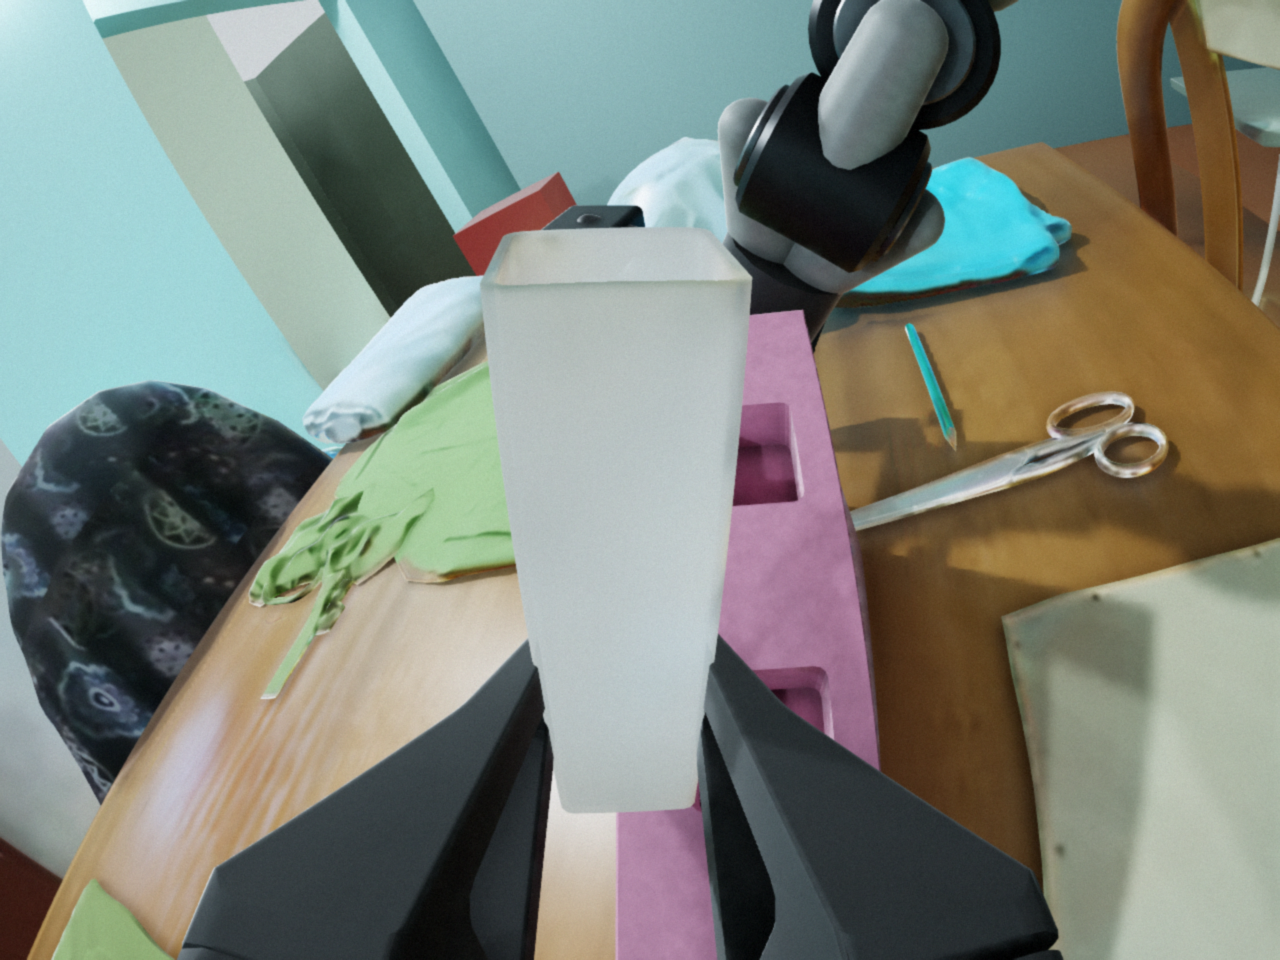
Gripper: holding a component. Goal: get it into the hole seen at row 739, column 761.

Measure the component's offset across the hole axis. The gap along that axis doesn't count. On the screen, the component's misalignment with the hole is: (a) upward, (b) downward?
(b) downward
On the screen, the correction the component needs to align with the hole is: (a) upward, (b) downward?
(a) upward
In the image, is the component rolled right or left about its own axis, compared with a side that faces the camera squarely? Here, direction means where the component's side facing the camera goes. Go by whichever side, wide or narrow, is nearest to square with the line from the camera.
Right
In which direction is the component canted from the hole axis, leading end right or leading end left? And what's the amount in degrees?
Left, 10 degrees
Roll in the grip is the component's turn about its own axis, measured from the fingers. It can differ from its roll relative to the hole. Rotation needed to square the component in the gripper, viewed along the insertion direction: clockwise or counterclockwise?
Clockwise
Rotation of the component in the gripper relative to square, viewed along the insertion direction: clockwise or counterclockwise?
Counterclockwise
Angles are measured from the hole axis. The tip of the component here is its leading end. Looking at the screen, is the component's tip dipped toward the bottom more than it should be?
Yes
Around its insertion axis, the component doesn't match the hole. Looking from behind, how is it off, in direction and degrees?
Counter-clockwise by 7°
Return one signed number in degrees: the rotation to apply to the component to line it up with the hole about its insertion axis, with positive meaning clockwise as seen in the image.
7
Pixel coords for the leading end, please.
(624, 757)
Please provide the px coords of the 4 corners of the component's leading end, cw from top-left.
(559, 708), (679, 701), (696, 808), (560, 818)
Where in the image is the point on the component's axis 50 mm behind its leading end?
(618, 591)
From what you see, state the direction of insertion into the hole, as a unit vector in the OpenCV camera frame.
[0.18, 0.52, 0.83]
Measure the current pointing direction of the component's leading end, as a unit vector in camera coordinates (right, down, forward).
[0.00, 0.83, 0.56]
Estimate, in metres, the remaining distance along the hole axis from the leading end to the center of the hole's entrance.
Unclear from nearly end-on: about 0.0000 to 0.0140 m. A look from the side would help.
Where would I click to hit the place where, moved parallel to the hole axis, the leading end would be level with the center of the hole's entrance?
(634, 763)
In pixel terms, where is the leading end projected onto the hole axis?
(760, 730)
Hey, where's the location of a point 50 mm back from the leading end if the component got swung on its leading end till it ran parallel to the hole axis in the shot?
(552, 710)
